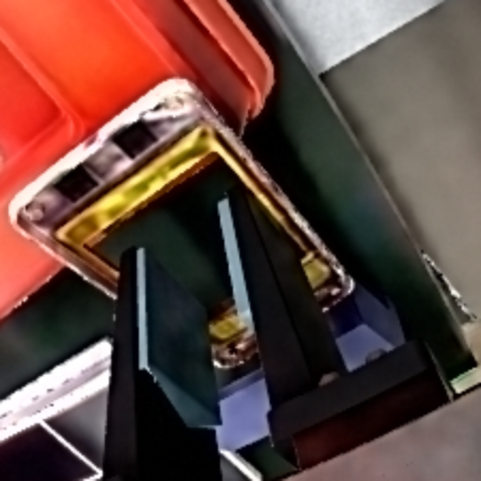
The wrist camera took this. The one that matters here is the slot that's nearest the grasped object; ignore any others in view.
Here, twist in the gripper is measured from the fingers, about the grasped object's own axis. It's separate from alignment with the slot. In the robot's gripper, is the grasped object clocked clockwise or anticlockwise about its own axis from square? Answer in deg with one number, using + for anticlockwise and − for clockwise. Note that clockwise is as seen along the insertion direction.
6
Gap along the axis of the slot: 10 mm

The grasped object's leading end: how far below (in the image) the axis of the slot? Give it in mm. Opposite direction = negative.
-16

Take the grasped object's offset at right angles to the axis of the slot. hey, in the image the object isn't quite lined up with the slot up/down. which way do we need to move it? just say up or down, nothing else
down
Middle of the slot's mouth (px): (249,361)
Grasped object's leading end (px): (288,326)

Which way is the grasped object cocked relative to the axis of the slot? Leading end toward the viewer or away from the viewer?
Away
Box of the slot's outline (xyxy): [186, 312, 320, 404]
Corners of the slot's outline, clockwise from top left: (186,382), (312,312), (320,335), (190,404)
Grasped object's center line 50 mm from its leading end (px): (203,251)
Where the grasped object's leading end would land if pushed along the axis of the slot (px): (304,336)

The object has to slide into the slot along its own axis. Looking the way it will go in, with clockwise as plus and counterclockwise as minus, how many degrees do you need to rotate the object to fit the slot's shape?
+7°

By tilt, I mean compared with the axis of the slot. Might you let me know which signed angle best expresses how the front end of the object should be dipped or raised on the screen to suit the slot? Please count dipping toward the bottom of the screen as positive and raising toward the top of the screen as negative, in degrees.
-5°

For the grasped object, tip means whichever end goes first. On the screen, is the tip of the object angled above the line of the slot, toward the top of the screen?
No
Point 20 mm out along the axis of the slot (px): (214,343)

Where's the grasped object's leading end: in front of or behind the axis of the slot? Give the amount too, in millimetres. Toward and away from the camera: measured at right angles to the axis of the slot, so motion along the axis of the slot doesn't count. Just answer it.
In front, 14 mm

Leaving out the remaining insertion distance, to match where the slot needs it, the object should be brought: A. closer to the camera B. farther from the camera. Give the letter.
B
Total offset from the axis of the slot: 21 mm
